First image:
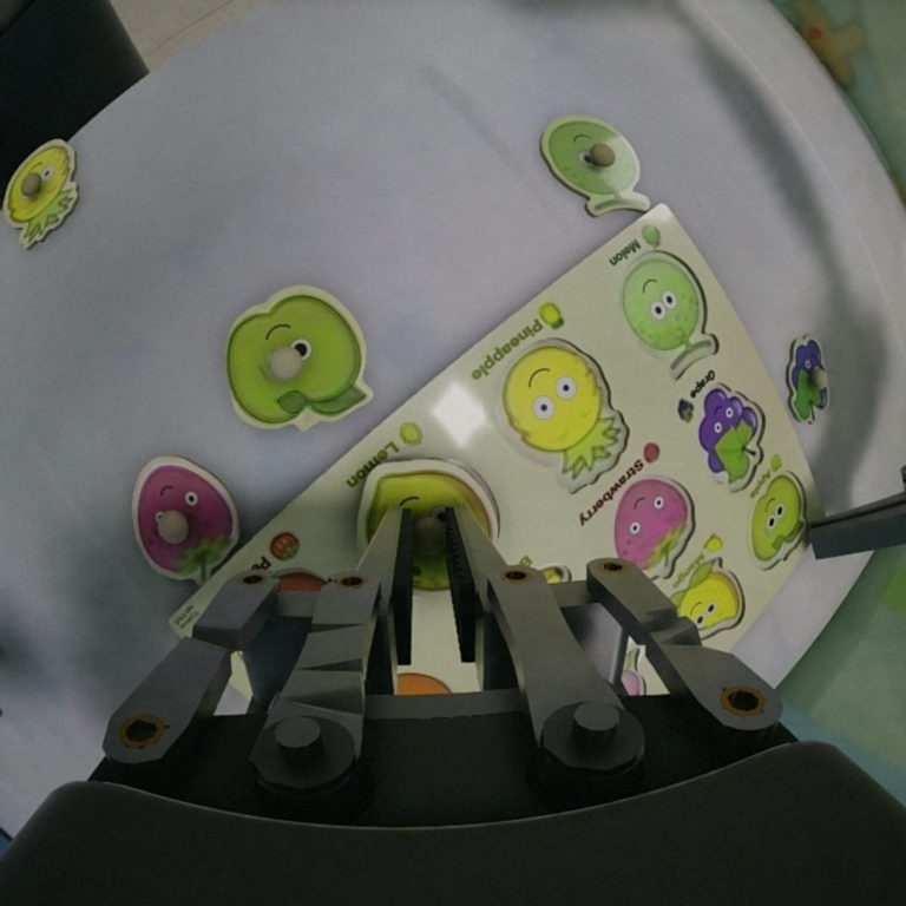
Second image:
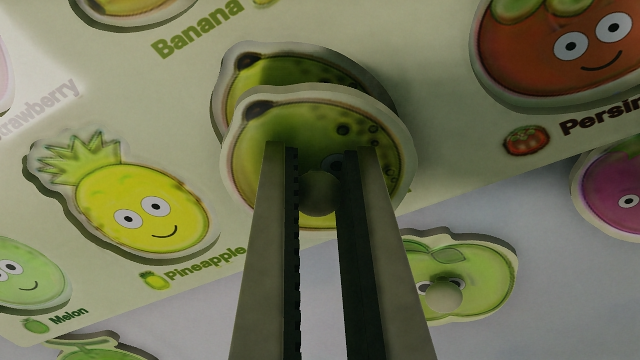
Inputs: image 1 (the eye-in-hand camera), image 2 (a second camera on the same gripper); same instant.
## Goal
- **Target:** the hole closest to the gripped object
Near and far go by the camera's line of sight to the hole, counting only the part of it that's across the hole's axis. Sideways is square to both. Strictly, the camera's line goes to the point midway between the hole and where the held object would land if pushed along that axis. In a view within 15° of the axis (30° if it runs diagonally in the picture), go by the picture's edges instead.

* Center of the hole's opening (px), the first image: [437, 525]
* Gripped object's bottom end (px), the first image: [427, 529]
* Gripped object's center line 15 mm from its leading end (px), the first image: [428, 541]
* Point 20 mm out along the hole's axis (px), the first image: [445, 539]
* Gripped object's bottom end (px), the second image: [317, 165]
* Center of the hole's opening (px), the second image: [302, 125]
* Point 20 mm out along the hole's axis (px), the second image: [294, 176]
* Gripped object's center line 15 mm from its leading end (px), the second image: [318, 207]
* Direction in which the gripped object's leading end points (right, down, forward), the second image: [-0.03, -0.69, 0.73]
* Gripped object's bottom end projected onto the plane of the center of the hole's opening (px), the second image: [320, 134]
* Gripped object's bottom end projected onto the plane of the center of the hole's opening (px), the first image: [423, 521]
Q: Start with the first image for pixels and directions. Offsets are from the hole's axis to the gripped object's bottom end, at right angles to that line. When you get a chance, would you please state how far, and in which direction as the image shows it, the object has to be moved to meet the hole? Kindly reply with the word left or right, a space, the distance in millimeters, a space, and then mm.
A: right 3.6 mm
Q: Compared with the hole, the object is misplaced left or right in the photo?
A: Left
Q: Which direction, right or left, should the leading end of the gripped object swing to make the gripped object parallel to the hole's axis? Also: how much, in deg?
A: Left, 6 deg
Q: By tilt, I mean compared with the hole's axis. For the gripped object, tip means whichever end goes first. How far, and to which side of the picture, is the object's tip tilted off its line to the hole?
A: 6° to the right
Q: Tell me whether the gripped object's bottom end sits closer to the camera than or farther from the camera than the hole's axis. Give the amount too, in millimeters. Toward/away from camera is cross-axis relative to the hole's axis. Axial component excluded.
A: Closer, 4.3 mm
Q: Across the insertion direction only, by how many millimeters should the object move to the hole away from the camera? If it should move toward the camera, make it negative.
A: +4.3 mm
